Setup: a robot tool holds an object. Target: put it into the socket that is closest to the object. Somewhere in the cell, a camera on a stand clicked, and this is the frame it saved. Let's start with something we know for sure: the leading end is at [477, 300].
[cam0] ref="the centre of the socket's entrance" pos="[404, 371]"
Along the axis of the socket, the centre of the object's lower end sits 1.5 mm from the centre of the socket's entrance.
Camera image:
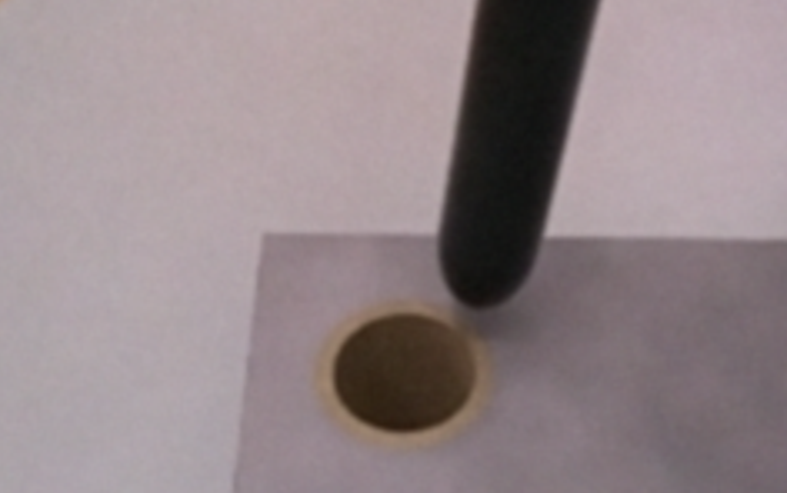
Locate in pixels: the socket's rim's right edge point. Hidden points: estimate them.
[477, 372]
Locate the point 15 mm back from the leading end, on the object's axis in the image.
[508, 145]
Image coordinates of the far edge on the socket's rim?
[407, 312]
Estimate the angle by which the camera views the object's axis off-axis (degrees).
45
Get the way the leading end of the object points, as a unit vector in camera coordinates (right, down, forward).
[-0.18, 0.71, 0.68]
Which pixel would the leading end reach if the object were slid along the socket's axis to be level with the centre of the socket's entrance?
[476, 312]
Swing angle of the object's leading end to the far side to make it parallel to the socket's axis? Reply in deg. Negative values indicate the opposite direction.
8
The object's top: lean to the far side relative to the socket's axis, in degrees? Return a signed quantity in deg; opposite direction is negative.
8
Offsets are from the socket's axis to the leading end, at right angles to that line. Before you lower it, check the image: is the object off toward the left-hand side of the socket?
No
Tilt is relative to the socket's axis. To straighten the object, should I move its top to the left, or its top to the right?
Top to the left
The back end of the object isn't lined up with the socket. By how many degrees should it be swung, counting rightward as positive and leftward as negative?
-6°
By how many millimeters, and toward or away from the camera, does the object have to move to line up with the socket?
5.5 mm toward the camera.
